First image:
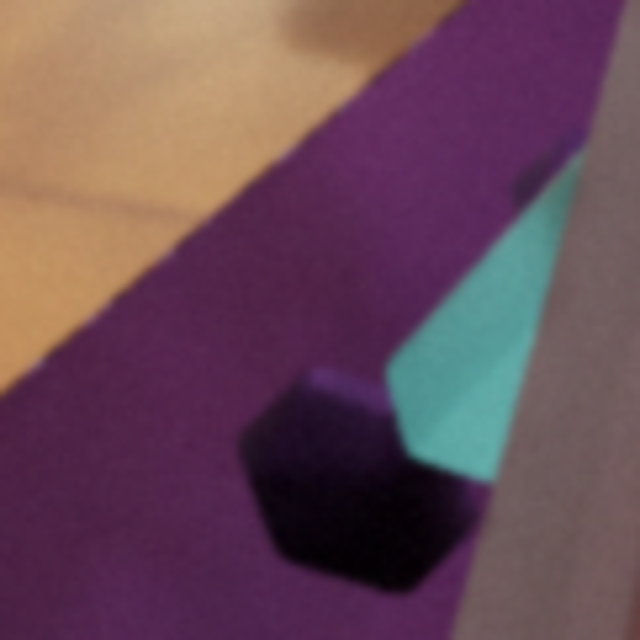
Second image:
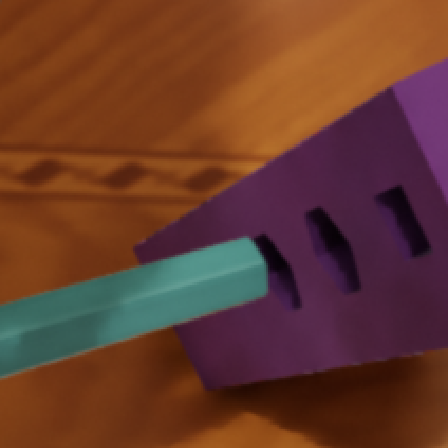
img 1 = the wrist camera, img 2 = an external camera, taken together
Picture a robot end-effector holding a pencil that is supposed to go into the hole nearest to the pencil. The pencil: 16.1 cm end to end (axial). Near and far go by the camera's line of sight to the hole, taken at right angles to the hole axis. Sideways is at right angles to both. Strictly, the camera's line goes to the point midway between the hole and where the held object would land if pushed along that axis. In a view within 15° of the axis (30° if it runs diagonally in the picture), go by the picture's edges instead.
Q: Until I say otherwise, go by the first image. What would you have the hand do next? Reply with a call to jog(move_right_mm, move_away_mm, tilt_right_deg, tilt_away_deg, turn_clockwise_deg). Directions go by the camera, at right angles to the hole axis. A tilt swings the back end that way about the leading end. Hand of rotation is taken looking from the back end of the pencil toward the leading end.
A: jog(-2.7, 0.5, -7, 13, 0)
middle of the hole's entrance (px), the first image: (358, 479)
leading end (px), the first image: (464, 397)
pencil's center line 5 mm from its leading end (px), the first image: (496, 365)
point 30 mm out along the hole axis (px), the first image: (544, 137)
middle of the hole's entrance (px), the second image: (332, 251)
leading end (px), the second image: (252, 268)
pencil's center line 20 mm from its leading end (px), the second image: (112, 309)
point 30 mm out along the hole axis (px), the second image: (130, 355)
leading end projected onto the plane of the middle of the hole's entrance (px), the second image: (322, 232)
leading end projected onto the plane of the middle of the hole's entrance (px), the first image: (400, 512)
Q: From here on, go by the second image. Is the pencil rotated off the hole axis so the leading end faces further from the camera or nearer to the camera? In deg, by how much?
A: 11.1° further
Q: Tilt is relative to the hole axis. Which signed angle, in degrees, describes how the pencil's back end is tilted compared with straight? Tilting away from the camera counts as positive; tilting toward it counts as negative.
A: -11.1°
